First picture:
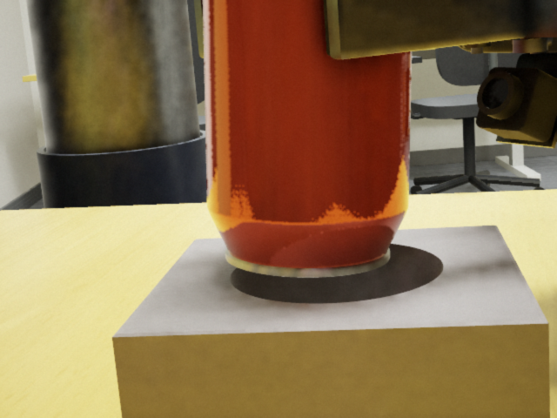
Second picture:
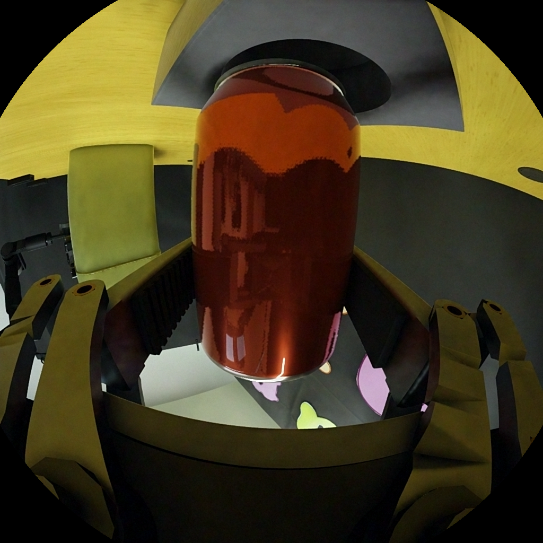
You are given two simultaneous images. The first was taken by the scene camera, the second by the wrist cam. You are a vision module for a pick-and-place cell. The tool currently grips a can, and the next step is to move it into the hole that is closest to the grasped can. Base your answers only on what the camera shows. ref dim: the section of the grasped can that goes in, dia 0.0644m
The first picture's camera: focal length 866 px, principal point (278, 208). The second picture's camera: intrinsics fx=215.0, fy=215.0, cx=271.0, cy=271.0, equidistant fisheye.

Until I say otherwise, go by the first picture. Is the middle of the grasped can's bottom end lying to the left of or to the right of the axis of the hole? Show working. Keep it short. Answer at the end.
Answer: Leading end at (307, 256), hole at (335, 269)
Gap along the axis ≈ 3.0 mm
Pushed straight in, it lands at (308, 265)
Its miss has a component of 27.3 px to the left
Scale that way ≈ 3.11 px/mm
Offset = 27.3 / 3.11 = 8.8 mm
Answer: Left
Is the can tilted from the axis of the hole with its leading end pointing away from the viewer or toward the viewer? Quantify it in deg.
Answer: 2° toward
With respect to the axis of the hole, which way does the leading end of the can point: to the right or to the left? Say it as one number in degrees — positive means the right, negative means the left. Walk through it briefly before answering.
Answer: Leading end at (307, 256)
50 mm back along its center line: (307, 102)
If it were straight, that would be at (296, 102)
The difference has a component of 11.0 px to the right
At about 3.19 px/mm, that's 11.0 / 3.19 = 3.4 mm
Its tail end leans asin(3.4 / 50) = 4° that way, so its leading end points to the left
Answer: -4
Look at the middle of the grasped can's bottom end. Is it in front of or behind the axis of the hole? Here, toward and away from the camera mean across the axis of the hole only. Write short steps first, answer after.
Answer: The first picture: leading end at (307, 256), hole at (335, 269)
The second picture: leading end at (280, 94), hole at (306, 87)
Let g be the gap along the axis, d the offset away from the first picture's camera, and s the offset to the right in the first picture
s ≈ -8.8 mm
In the first picture it looks 4.6 mm out along the axis: 0.96 g + 0.28 d = 4.6
In the second picture it looks -10.7 mm across the axis (right is positive): -0.75 d + 0.66 s = -10.7
Solving: g = 2.9 mm, d = 6.5 mm
Answer: Behind
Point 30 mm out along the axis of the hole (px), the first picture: (329, 176)
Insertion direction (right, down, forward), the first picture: [0.08, 0.97, 0.21]
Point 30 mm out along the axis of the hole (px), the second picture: (302, 153)
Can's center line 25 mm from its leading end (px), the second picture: (277, 147)
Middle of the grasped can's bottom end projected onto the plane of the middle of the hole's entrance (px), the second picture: (280, 88)
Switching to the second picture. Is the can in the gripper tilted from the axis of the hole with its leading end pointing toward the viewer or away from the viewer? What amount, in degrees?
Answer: 4° away
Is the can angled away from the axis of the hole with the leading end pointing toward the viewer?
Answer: No
